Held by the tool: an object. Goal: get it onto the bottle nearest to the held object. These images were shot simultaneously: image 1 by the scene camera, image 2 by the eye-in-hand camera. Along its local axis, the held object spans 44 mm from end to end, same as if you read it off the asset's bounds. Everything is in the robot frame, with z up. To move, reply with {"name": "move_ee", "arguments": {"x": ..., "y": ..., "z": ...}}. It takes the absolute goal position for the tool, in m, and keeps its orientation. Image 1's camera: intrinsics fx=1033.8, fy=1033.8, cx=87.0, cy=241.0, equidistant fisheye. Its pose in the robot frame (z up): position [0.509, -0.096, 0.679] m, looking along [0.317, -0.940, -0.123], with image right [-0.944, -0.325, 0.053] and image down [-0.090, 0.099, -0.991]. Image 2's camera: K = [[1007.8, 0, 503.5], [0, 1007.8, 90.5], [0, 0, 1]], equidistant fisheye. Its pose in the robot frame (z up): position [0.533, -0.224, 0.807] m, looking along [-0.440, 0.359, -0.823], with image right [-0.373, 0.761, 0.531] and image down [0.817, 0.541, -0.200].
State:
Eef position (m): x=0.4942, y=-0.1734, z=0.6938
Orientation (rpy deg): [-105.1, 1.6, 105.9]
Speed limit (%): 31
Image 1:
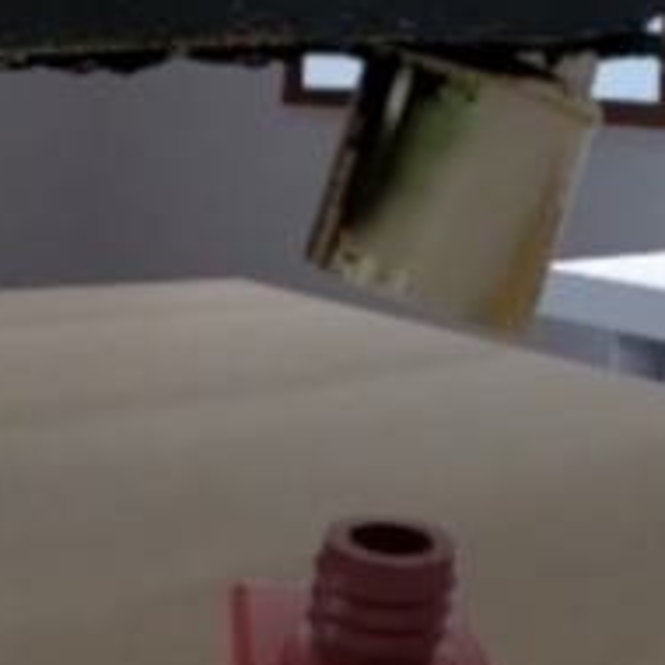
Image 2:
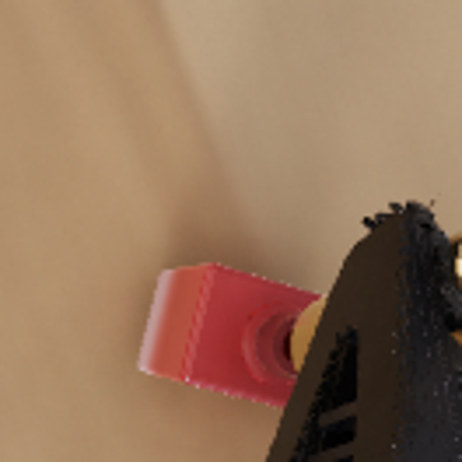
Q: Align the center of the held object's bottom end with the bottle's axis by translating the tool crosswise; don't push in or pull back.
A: {"name": "move_ee", "arguments": {"x": 0.4938, "y": -0.1733, "z": 0.6938}}

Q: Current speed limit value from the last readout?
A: 31%
